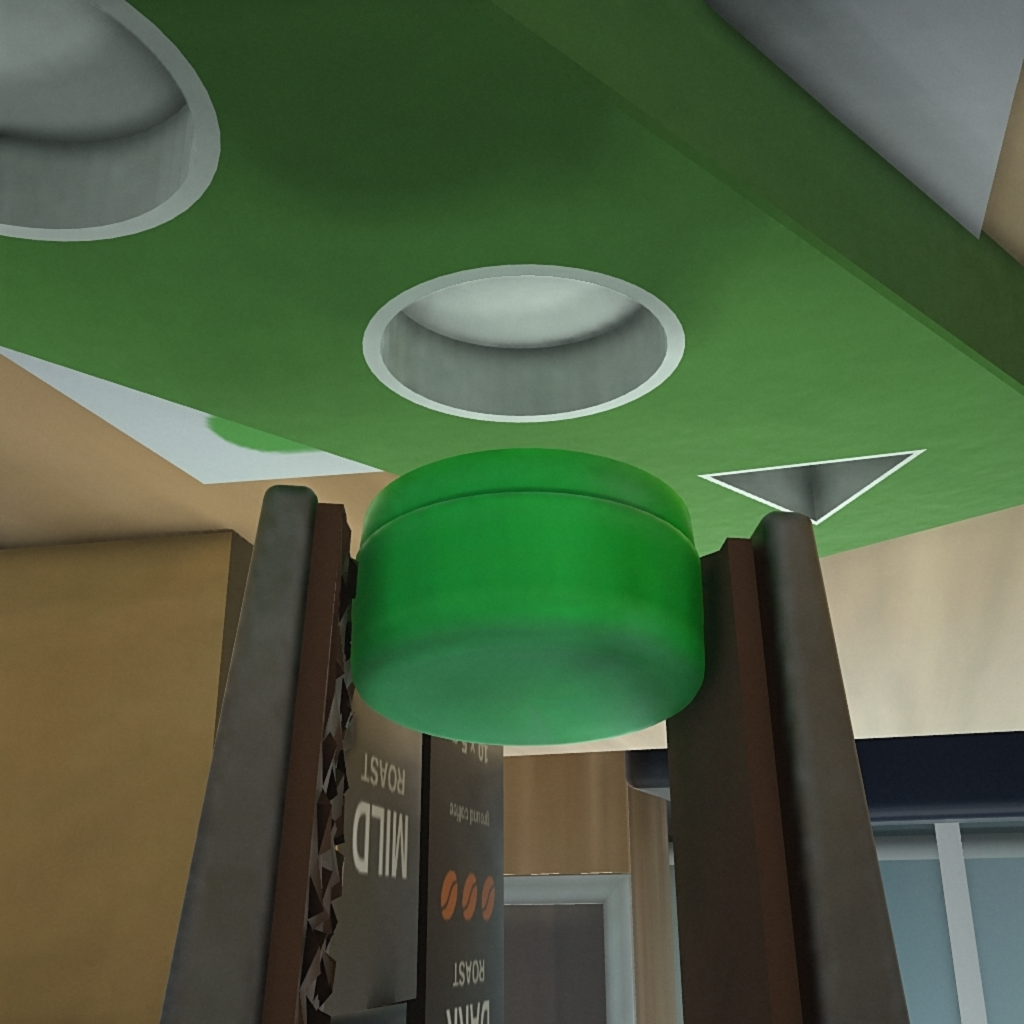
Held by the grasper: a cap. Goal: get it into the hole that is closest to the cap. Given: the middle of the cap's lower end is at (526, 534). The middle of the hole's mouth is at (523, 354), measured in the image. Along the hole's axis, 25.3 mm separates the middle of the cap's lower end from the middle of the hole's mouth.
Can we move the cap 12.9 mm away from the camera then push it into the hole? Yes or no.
No. Tilt the cap's tail end 8.3° away from the camera, pivoting on its leading end. Then make that move, and slide it straight in.
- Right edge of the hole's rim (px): (666, 352)
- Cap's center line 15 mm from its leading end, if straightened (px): (528, 702)
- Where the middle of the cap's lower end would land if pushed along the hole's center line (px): (524, 289)
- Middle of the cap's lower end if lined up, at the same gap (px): (525, 577)
